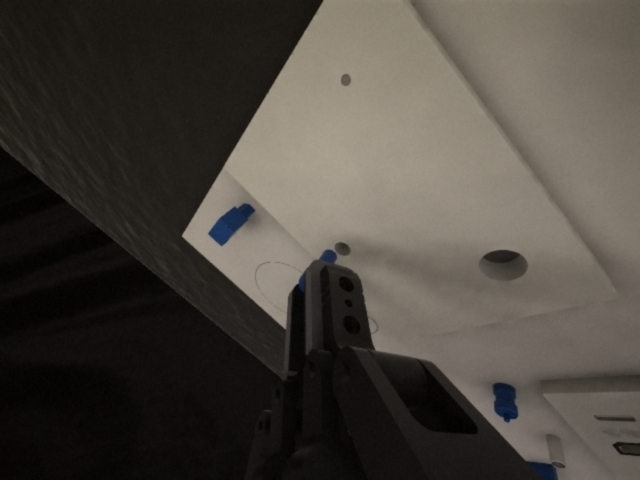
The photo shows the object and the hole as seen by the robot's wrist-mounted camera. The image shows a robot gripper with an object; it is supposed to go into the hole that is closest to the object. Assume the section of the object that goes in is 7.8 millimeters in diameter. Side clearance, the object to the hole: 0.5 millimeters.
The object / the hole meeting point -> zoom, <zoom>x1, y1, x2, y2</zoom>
<zoom>290, 200, 390, 300</zoom>
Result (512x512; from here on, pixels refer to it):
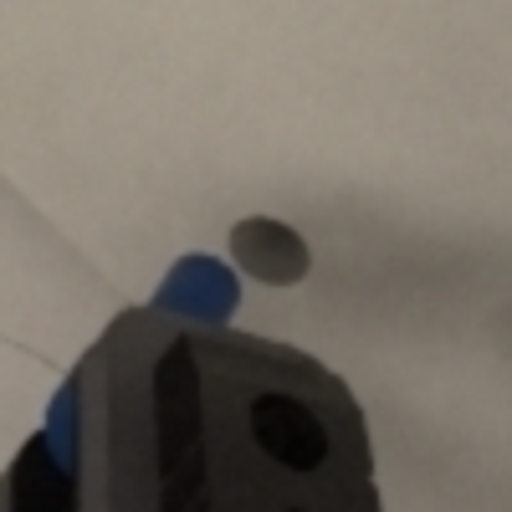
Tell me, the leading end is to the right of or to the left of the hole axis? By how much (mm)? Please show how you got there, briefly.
Leading end at (205, 284), hole at (268, 252)
Gap along the axis ≈ 9.1 mm
Pushed straight in, it lands at (237, 231)
Its miss has a component of 37.7 px to the left
Scale that way ≈ 9.59 px/mm
Offset = 37.7 / 9.59 = 3.9 mm
Answer: 3.9 mm left
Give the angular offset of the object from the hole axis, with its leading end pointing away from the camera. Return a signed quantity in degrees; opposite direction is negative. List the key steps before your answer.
Leading end at (205, 284)
10 mm back along its center line: (173, 337)
If it were straight, that would be at (165, 350)
The difference has a component of 13.0 px nearer to the camera
At about 6.97 px/mm, that's 13.0 / 6.97 = 1.9 mm
Its rear end leans asin(1.9 / 10) = 11° that way, so its leading end points further from the camera
Answer: 11
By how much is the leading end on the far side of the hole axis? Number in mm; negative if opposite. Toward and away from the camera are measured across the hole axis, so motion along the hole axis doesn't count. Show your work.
Leading end at (205, 284), hole at (268, 252)
Gap along the axis ≈ 9.1 mm
Pushed straight in, it lands at (237, 231)
Its miss has a component of 3.4 px nearer to the camera
Scale that way ≈ 6.91 px/mm
Offset = 3.4 / 6.91 = 0.5 mm
Answer: -0.5
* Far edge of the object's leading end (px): (189, 312)
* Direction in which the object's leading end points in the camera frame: [0.33, -0.45, 0.83]
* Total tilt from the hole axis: 11°
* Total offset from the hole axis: 4.0 mm
